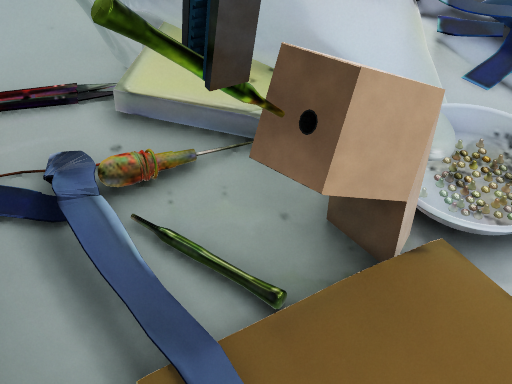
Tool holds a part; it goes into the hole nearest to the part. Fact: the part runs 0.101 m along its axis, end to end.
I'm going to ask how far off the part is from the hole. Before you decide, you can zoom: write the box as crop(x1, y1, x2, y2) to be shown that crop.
crop(230, 50, 350, 170)
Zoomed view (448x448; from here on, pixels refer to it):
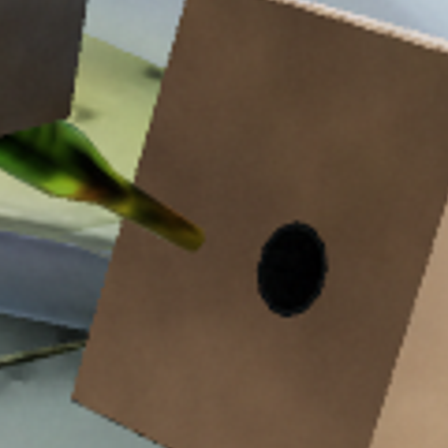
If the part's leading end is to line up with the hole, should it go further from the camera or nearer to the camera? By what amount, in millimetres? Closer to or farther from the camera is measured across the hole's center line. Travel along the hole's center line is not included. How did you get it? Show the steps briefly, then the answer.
Leading end at (193, 239), hole at (291, 269)
Gap along the axis ≈ 14.2 mm
Pushed straight in, it lands at (279, 255)
Its miss has a component of 15.0 px further from the camera
Scale that way ≈ 6.18 px/mm
Offset = 15.0 / 6.18 = 2.4 mm
Final answer: 2.4 mm nearer
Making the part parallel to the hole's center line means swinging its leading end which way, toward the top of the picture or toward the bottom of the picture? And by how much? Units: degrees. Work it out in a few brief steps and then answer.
Leading end at (193, 239)
20 mm back along its center line: (88, 177)
If it were straight, that would be at (62, 215)
The difference has a component of 41.6 px toward the top of the picture
At about 9.34 px/mm, that's 41.6 / 9.34 = 4.5 mm
Its rear end leans asin(4.5 / 20) = 13° that way, so its leading end points toward the bottom of the picture
Final answer: 13 degrees up
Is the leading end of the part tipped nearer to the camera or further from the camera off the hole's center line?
Further
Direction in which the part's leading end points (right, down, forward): [0.59, 0.25, 0.77]
